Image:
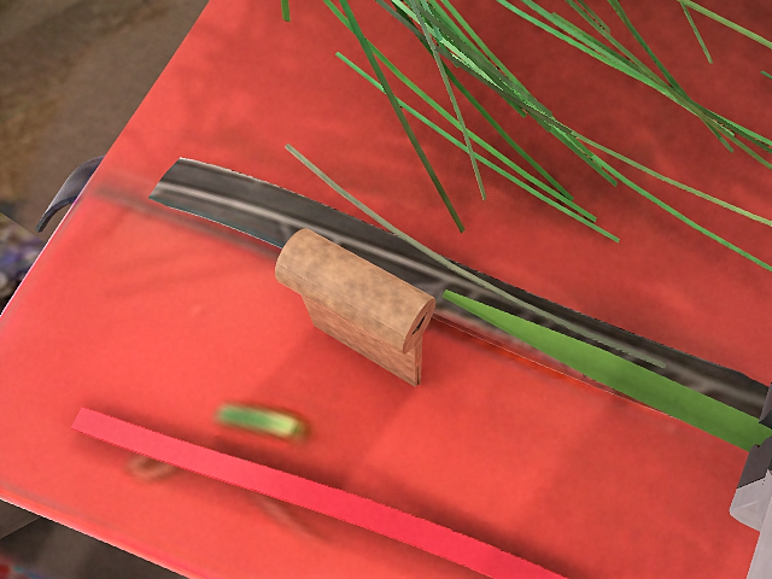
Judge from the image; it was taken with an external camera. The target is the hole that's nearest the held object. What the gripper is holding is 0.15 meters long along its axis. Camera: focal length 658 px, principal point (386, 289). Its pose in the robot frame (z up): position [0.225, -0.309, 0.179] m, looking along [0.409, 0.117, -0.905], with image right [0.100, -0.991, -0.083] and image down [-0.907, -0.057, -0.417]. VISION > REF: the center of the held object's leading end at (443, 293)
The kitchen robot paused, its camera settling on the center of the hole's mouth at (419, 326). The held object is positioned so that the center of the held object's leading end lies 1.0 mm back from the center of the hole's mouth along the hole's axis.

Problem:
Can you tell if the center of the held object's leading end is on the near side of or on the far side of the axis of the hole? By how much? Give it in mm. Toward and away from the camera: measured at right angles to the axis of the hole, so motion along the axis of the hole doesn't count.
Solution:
Far side, 1.6 mm
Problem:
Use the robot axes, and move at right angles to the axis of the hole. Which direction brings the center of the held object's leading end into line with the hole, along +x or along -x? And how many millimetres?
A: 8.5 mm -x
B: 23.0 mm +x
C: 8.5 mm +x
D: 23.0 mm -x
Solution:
A
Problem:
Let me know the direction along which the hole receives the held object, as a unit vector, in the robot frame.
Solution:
[0.45, 0.89, 0.00]
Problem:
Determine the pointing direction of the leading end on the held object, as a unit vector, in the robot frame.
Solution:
[0.39, 0.92, 0.00]
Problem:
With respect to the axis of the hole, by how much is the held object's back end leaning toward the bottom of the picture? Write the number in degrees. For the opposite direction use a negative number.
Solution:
-4
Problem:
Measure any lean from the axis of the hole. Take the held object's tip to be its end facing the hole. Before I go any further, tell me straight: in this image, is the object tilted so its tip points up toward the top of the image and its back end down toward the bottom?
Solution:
No
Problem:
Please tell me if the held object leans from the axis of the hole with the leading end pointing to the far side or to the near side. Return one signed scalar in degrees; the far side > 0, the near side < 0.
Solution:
-1
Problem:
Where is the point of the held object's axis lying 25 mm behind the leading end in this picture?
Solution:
(543, 338)
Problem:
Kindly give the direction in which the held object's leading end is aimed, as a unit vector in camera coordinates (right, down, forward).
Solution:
[-0.87, -0.41, 0.27]
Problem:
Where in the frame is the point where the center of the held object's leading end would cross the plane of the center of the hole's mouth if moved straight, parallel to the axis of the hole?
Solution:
(440, 291)
